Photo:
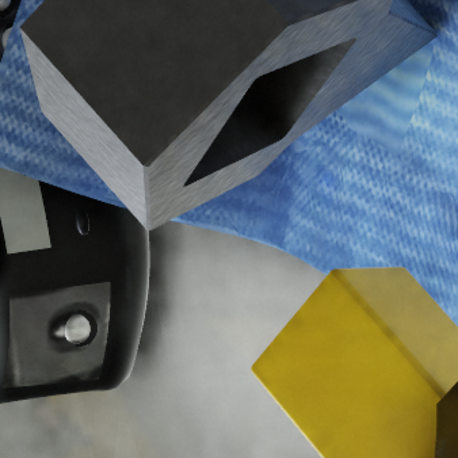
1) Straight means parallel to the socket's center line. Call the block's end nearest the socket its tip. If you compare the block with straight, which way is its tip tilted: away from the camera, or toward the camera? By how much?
Away from the camera, 13.9 degrees
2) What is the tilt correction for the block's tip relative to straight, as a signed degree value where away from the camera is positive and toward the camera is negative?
-13.9°
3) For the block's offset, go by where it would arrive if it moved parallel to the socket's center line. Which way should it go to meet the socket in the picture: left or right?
Right
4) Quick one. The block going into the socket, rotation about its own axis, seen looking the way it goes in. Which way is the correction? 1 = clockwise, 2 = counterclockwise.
2
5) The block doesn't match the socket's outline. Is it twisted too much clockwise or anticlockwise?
clockwise
